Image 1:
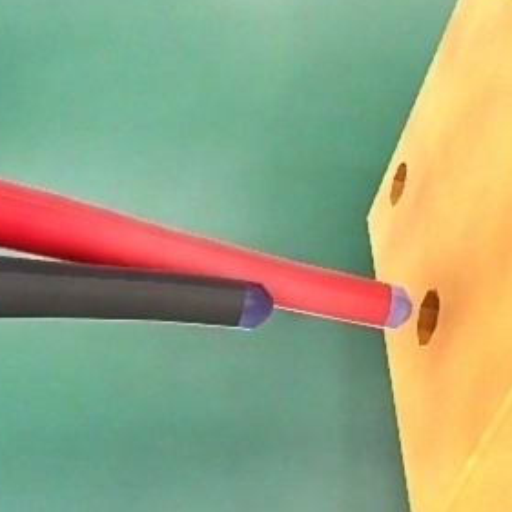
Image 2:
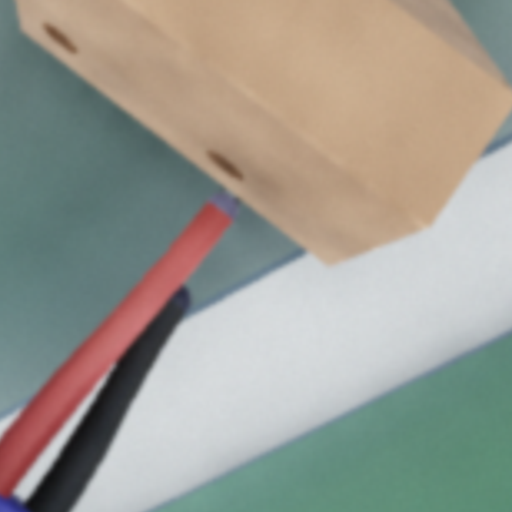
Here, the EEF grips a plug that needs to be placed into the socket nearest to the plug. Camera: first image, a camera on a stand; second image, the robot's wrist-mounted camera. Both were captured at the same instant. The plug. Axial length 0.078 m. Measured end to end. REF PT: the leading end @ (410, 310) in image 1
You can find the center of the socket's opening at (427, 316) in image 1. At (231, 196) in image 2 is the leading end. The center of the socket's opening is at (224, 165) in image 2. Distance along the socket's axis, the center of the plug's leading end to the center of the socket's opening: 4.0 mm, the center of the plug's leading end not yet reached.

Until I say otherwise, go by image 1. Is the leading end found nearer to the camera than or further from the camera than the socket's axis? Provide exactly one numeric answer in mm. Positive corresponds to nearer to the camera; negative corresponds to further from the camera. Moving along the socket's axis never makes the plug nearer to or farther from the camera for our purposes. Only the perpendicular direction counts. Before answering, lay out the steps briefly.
Image 1: leading end at (410, 310), socket at (427, 316)
Image 2: leading end at (231, 196), socket at (224, 165)
Let g be the gap along the axis, d the offset away from image 1's camera, and s the offset downward in image 1
s ≈ -0.4 mm
In image 1 it looks 2.1 mm out along the axis: 0.94 g + 0.34 d = 2.1
In image 2 it looks 3.7 mm across the axis (right is positive): -0.79 d + 0.61 s = 3.7
Solving: g = 4.0 mm, d = -5.0 mm
Answer: 5.0

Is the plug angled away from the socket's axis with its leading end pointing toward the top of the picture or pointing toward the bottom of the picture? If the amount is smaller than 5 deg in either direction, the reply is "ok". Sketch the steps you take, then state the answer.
Leading end at (410, 310)
30 mm back along its center line: (111, 259)
If it were straight, that would be at (113, 252)
The difference has a component of 7.2 px toward the bottom of the picture
At about 10.43 px/mm, that's 7.2 / 10.43 = 0.7 mm
Its rear end leans asin(0.7 / 30) = 1° that way, so its leading end points toward the top of the picture
Answer: ok

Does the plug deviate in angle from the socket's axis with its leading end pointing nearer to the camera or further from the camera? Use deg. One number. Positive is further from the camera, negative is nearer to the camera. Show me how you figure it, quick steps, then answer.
If it were straight, the plug would be seen about 72° from end-on
It's seen about 72° from end-on
Its rear end leans 72 - 72 = 0°
Answer: 0

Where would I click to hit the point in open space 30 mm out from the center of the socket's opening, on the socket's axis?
(158, 265)

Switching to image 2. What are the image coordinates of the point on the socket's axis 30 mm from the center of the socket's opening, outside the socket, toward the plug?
(106, 320)

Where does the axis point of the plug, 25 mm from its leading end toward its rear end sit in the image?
(132, 330)

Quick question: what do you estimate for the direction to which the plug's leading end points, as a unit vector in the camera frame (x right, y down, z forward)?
[0.59, -0.78, 0.21]

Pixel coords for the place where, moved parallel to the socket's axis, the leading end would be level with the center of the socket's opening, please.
(246, 175)

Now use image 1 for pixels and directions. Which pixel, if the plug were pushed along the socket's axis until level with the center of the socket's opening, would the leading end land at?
(442, 316)

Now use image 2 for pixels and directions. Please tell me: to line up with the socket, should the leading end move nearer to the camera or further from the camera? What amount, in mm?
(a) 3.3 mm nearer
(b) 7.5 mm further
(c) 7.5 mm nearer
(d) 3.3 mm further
d

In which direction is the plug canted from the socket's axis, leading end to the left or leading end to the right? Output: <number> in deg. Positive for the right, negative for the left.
-1
